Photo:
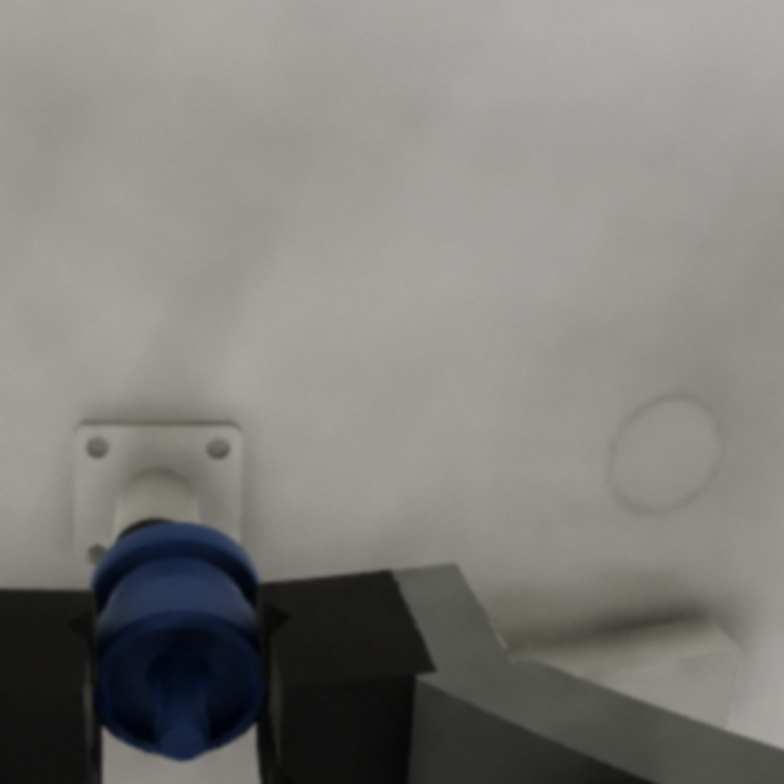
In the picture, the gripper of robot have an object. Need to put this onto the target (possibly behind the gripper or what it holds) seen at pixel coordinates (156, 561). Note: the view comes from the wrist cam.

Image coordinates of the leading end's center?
(174, 595)
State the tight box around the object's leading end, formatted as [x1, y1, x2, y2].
[87, 519, 261, 665]
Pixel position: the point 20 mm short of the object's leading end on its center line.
(181, 725)
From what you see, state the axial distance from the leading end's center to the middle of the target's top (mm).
10.3 mm
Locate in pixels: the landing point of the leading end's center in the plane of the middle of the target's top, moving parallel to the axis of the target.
(173, 547)
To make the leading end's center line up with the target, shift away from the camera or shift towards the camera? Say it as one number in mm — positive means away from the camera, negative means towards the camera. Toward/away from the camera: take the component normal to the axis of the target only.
1.4
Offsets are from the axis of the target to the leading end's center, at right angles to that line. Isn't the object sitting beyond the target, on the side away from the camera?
No
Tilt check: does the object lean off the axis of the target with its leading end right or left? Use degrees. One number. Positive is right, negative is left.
-1
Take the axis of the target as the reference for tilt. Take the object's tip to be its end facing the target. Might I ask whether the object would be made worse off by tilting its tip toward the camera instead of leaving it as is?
Yes
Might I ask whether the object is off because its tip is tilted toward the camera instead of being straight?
Yes
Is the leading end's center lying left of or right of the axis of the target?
Right
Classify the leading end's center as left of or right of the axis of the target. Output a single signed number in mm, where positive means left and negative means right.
-1.6
